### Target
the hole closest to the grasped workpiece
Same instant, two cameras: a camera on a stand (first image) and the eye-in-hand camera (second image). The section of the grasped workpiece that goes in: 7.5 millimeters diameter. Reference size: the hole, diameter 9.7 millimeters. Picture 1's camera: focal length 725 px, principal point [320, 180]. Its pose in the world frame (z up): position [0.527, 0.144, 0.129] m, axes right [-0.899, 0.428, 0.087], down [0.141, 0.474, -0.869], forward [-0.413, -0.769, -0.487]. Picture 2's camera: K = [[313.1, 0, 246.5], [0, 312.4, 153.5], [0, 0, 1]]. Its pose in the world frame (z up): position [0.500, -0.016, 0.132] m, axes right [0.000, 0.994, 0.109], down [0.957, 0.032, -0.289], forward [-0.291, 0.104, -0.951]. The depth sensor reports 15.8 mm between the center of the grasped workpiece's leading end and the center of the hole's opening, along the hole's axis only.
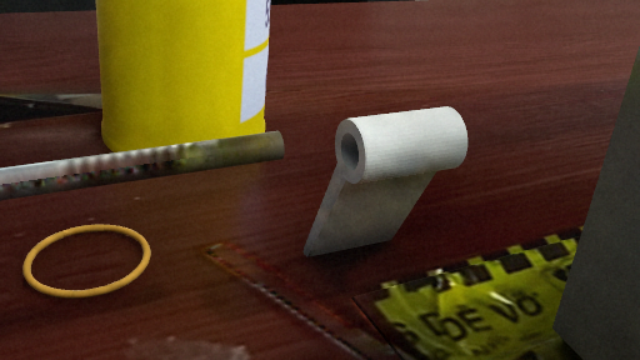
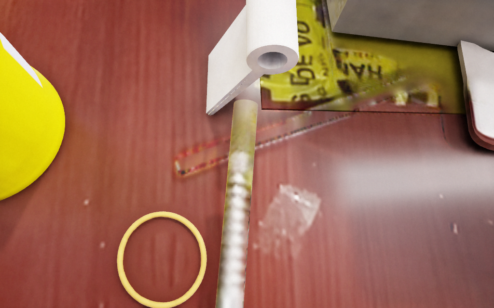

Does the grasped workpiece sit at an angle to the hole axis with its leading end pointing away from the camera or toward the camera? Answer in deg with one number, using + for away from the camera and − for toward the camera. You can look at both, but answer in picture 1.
-5
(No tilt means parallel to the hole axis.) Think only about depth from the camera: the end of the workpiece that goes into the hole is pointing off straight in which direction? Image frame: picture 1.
Toward the camera
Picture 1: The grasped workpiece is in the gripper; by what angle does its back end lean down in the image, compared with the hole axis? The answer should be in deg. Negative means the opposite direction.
+1
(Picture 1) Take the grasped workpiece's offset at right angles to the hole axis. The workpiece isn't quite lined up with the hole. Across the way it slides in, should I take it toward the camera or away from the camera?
toward
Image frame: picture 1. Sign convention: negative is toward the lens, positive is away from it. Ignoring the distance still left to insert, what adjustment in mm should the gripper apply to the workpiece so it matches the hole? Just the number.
-7.5
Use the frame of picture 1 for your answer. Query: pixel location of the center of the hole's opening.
[349, 151]
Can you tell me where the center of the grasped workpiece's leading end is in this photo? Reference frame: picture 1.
[279, 145]
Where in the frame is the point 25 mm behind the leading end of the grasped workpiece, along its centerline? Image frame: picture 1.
[183, 159]
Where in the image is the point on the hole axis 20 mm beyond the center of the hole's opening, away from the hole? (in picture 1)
[277, 161]
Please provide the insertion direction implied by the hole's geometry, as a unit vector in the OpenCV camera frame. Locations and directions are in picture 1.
[0.90, -0.14, 0.41]
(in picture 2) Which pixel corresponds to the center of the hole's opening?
[272, 60]
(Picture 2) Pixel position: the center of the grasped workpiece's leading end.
[245, 104]
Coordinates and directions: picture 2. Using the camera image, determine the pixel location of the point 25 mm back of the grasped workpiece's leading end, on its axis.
[239, 185]
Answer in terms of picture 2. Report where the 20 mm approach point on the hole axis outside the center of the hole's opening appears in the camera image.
[273, 118]
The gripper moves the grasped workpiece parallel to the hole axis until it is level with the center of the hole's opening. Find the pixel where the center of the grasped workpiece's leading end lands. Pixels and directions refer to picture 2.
[245, 59]
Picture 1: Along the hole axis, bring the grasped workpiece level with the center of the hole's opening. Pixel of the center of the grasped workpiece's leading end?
[334, 137]
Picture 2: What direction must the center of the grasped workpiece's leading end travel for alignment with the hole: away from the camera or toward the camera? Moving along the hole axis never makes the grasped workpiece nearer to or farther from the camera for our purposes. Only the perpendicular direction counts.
away
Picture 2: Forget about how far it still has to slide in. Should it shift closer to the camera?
No
